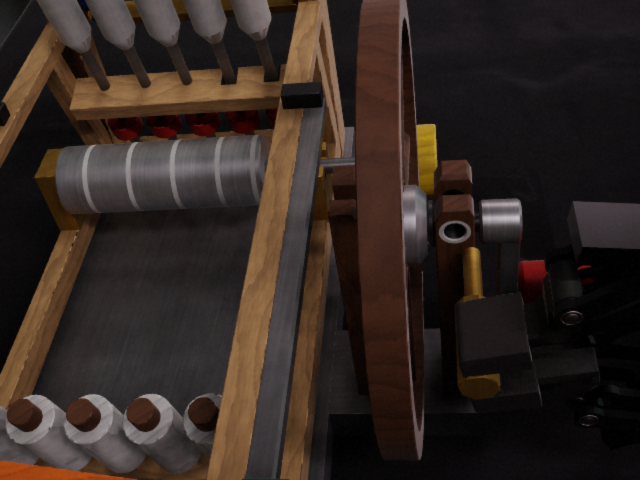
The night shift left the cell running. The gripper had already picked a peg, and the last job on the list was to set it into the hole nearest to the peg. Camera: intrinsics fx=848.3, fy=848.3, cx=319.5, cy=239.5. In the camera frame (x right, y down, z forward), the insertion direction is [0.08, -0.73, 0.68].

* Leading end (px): x=471, y=250
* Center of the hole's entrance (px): x=454, y=231
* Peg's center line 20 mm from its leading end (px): x=474, y=306
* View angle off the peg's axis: 48.3°
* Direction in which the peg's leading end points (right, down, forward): [0.08, -0.74, 0.67]
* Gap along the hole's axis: 1.6 mm
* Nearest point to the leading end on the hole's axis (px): x=455, y=235
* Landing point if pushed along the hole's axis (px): x=470, y=246

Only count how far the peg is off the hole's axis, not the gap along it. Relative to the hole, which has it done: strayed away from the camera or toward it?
away

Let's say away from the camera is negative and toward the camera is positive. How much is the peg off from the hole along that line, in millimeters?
-6.5 mm
